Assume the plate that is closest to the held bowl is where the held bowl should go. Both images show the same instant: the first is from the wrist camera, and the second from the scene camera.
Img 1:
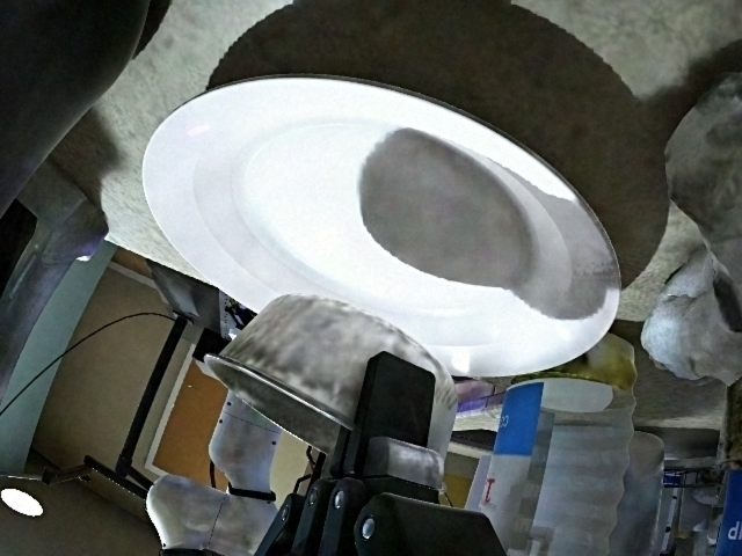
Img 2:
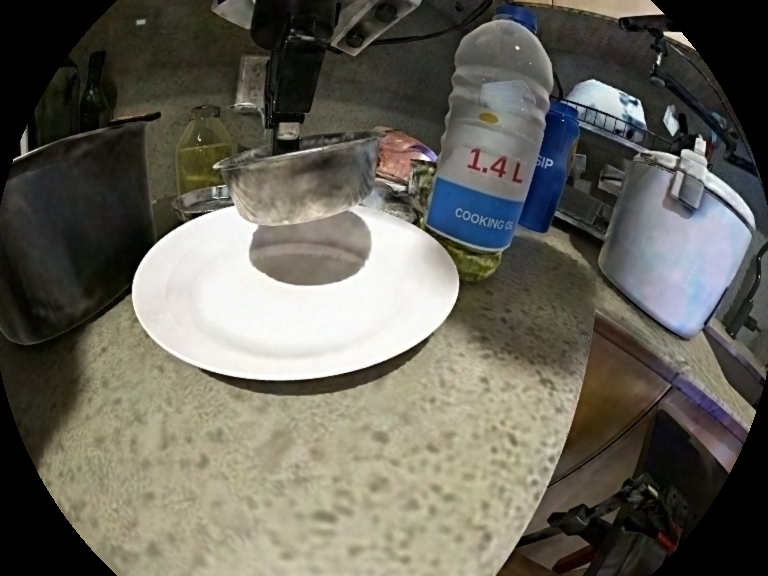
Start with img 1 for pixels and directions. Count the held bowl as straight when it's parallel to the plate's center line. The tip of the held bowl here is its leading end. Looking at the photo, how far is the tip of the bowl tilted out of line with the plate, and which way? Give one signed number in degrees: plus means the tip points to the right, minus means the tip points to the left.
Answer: 11°

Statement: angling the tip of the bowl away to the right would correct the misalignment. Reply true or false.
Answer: false

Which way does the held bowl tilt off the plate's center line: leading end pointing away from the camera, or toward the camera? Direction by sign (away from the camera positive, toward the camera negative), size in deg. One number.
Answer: +7
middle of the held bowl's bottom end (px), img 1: (363, 355)
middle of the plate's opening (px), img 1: (358, 292)
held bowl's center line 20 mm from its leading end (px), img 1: (341, 392)
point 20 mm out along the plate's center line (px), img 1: (345, 330)
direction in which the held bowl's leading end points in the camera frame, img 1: [0.44, -0.73, 0.52]
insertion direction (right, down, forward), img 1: [0.29, -0.85, 0.43]
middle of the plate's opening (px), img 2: (293, 242)
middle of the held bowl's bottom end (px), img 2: (306, 201)
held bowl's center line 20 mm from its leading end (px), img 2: (301, 173)
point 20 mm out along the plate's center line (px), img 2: (293, 216)
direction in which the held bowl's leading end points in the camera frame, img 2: [0.05, 0.80, 0.60]
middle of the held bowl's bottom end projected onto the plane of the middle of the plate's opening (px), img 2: (304, 238)
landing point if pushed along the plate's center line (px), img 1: (380, 299)
